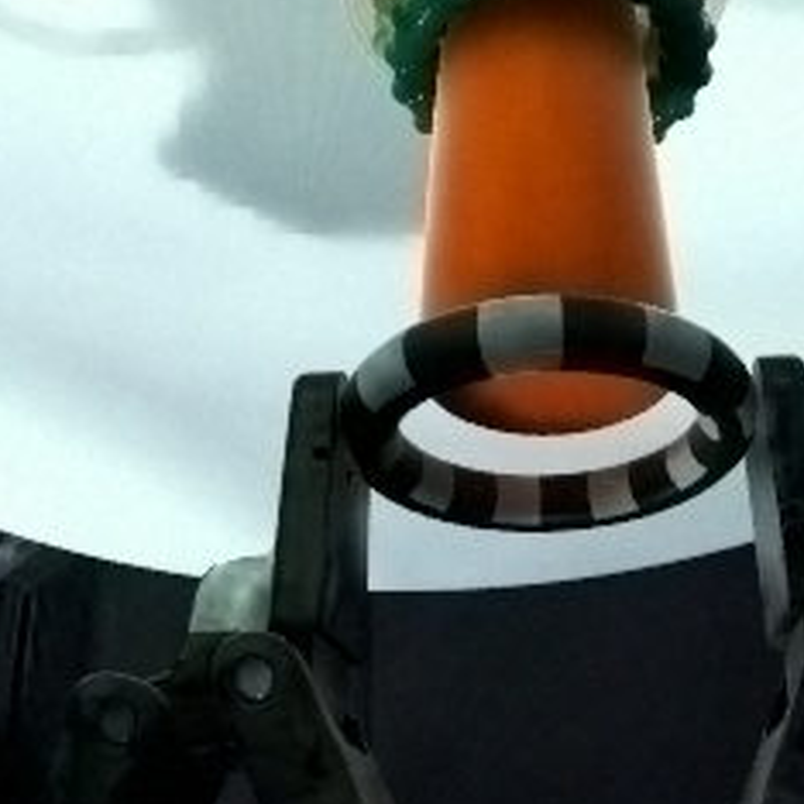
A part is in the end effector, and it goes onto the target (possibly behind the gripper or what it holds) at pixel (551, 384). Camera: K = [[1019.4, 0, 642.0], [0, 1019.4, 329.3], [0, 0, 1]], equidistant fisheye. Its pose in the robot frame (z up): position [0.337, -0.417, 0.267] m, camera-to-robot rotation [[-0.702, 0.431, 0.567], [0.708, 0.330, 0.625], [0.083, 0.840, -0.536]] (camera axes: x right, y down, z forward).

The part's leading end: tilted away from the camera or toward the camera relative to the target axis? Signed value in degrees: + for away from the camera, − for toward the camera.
0
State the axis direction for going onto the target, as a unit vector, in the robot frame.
[0.00, 0.00, -1.00]
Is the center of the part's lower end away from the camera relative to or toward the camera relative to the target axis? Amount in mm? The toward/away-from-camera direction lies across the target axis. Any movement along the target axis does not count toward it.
Toward, 2.9 mm
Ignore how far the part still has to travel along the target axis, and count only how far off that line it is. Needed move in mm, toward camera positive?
-2.9 mm
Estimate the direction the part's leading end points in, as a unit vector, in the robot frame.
[0.01, 0.00, -1.00]
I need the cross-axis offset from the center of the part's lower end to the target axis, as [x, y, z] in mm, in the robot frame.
[1.7, 2.4, 0.0]
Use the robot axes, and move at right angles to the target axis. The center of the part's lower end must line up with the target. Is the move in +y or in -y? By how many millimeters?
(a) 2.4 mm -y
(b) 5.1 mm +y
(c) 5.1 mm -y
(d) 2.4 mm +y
d
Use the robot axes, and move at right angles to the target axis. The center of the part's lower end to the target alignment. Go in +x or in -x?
+x
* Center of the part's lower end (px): [547, 401]
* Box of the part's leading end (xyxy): [348, 285, 744, 484]
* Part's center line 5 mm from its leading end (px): [548, 432]
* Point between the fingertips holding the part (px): [546, 366]
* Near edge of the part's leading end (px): [542, 285]
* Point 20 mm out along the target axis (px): [556, 507]
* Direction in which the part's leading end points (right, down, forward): [-0.09, -0.84, 0.54]
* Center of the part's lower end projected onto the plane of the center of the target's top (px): [546, 374]
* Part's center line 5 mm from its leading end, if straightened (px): [548, 432]
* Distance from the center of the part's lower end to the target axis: 3.0 mm
